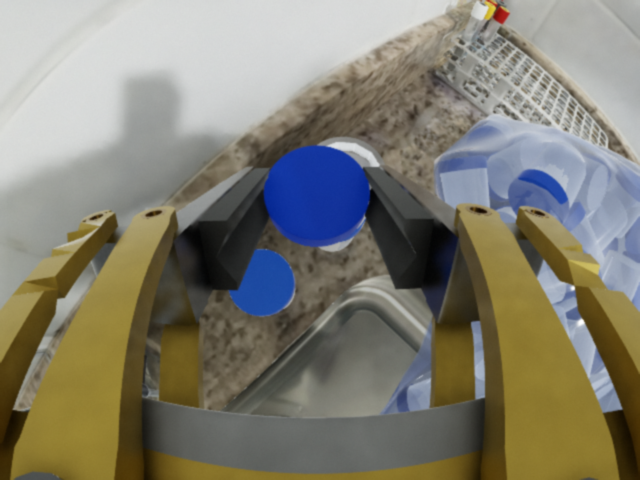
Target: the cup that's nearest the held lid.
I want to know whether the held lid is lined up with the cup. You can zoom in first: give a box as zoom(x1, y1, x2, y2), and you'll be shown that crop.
zoom(160, 150, 410, 400)
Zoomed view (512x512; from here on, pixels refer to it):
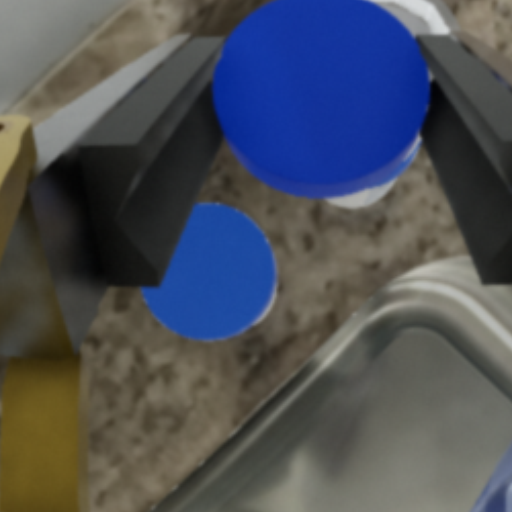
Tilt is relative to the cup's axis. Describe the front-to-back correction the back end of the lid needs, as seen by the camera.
Leaning toward the camera
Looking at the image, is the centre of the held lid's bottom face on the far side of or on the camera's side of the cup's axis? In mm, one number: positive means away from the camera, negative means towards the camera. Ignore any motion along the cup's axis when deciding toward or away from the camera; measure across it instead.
-22.3
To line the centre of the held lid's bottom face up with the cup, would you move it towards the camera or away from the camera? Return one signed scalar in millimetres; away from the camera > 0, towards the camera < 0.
22.3
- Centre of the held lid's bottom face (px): (321, 99)
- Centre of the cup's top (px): (380, 45)
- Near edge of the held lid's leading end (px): (307, 197)
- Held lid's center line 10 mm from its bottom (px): (321, 78)
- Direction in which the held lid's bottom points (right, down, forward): [-0.01, 0.29, 0.96]
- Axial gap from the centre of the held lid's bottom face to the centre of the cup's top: 12.8 mm
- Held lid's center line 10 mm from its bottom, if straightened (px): (321, 80)
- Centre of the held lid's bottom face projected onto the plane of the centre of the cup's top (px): (321, 120)
